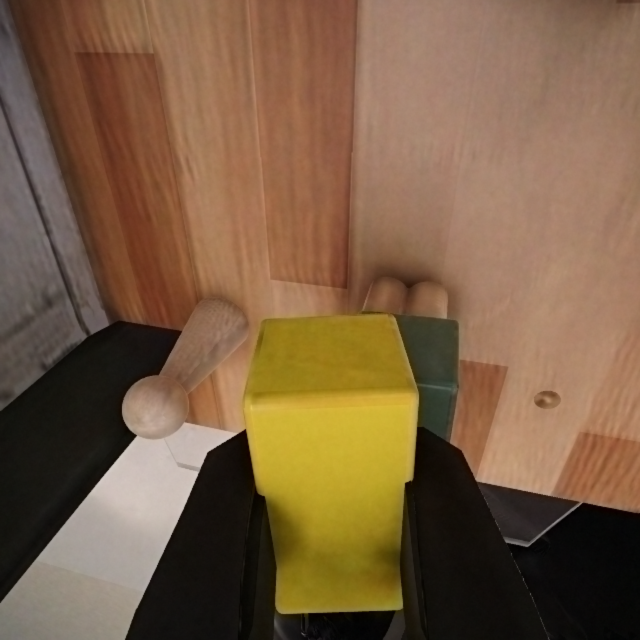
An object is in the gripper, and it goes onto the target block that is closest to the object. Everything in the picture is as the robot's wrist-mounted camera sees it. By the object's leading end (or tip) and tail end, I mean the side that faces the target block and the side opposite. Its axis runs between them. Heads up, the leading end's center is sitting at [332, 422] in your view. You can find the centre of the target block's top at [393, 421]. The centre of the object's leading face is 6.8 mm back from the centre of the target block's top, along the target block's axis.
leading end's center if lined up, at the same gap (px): [390, 441]

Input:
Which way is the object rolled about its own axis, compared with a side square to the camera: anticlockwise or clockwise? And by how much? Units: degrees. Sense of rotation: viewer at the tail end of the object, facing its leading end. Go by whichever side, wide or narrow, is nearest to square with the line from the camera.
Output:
0 degrees

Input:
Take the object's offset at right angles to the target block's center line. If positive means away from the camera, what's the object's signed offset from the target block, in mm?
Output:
-1.2 mm

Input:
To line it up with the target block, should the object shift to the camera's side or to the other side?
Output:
the other side

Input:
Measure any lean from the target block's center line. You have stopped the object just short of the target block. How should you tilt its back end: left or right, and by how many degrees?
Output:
Left, 14°
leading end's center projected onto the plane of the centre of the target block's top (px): [338, 403]
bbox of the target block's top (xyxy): [336, 370, 460, 468]
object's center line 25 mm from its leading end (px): [335, 508]

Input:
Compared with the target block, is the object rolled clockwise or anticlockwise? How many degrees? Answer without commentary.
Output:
anticlockwise, 1 degree

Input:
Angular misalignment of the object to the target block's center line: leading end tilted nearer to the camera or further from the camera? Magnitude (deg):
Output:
further, 7 degrees

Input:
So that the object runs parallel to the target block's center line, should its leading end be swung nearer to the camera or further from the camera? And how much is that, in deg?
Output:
nearer, 7 degrees
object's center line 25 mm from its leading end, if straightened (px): [303, 512]
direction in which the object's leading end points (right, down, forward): [0.00, -0.48, 0.88]

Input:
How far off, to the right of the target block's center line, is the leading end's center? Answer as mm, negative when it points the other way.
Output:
-14.6

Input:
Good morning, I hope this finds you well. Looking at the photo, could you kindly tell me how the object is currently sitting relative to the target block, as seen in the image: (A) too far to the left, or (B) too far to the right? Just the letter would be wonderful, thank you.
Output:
A
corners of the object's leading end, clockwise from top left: [259, 315], [394, 309], [388, 504], [284, 508]
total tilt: 16 degrees
